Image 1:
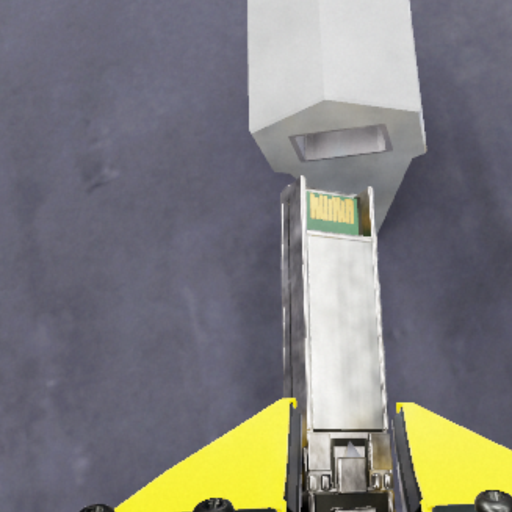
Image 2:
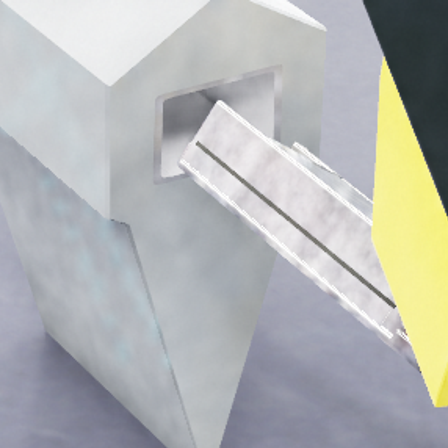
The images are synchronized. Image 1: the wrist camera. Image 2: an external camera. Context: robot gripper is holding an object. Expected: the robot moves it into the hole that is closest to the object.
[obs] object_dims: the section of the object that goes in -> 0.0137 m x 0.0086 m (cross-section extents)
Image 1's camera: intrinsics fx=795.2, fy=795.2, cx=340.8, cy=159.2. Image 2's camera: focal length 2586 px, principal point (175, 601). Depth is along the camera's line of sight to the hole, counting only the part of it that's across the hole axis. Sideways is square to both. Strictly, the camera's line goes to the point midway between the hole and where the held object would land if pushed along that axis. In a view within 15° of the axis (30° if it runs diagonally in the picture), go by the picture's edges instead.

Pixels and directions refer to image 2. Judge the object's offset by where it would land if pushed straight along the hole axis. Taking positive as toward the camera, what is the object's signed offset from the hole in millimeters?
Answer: +2.9 mm

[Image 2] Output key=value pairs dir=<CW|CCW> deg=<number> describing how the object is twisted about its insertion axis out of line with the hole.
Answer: dir=CW deg=37

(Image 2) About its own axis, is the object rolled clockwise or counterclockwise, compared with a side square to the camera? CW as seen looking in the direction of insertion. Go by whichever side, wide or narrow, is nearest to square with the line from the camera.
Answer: counterclockwise

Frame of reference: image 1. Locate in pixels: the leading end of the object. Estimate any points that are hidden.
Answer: (326, 186)

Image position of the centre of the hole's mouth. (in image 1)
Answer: (341, 143)

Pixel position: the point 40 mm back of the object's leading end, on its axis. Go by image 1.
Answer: (336, 436)

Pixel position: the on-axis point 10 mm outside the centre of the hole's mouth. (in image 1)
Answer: (345, 197)

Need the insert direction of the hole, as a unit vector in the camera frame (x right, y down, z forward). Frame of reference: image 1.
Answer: [-0.06, -0.90, 0.42]

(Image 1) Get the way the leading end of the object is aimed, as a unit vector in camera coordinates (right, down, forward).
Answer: [-0.04, -0.91, 0.42]

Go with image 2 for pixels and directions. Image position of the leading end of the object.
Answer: (235, 151)

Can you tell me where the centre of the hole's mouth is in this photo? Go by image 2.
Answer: (218, 124)

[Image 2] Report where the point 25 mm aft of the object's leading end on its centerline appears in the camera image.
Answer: (361, 254)

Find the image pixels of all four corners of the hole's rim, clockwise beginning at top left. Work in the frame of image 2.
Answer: (162, 99), (276, 70), (272, 148), (161, 179)

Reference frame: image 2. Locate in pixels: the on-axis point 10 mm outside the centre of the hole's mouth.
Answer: (266, 162)

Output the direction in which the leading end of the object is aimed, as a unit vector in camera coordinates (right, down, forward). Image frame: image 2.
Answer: [-0.50, -0.54, 0.68]

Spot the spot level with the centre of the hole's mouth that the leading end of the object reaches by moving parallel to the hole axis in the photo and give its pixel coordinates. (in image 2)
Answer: (196, 121)

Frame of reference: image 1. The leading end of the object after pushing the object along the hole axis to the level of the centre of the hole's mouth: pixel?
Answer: (324, 143)

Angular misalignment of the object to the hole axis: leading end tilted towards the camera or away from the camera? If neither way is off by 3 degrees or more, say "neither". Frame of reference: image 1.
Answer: neither
